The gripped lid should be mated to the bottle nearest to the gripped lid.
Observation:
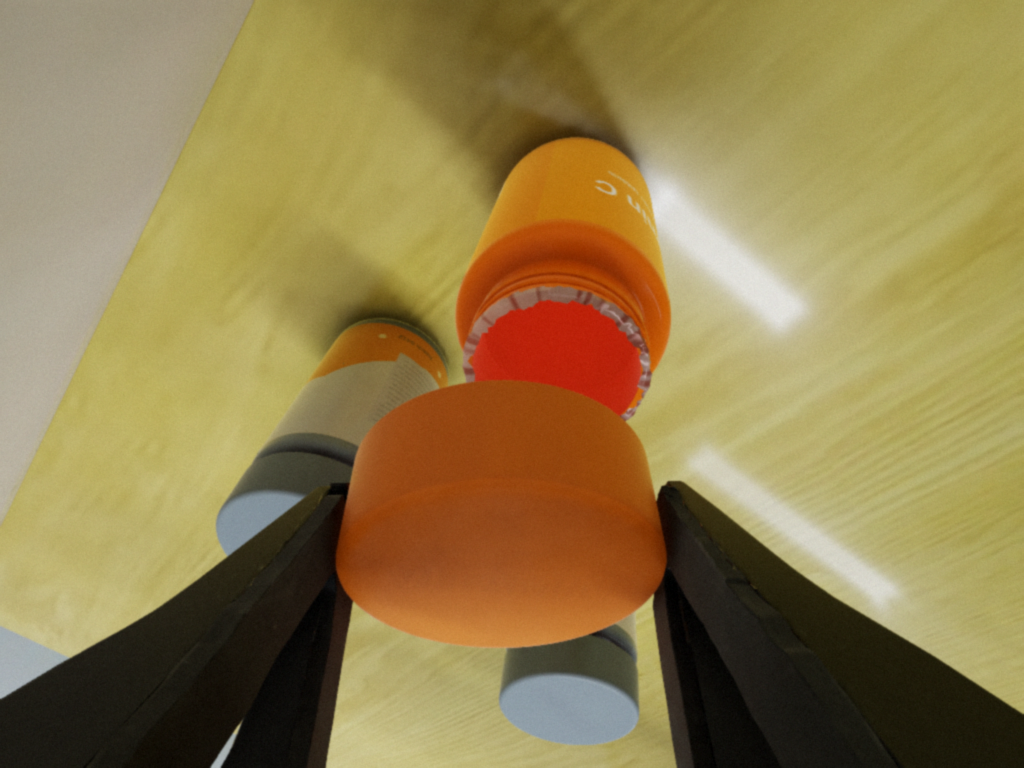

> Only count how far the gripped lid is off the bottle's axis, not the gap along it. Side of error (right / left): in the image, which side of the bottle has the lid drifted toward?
Left

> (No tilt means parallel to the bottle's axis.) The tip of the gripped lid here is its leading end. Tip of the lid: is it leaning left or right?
Left.

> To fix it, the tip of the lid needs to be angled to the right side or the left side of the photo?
It needs to be angled to the right side.

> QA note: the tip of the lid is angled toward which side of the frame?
Left

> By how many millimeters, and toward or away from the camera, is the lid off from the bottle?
2.3 mm away from the camera.

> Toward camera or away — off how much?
2.3 mm away from the camera.

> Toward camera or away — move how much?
2.3 mm toward the camera.

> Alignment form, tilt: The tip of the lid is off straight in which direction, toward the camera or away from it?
The tip is off straight by 7.5° toward the camera.

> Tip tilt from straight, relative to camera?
7.5° toward the camera.
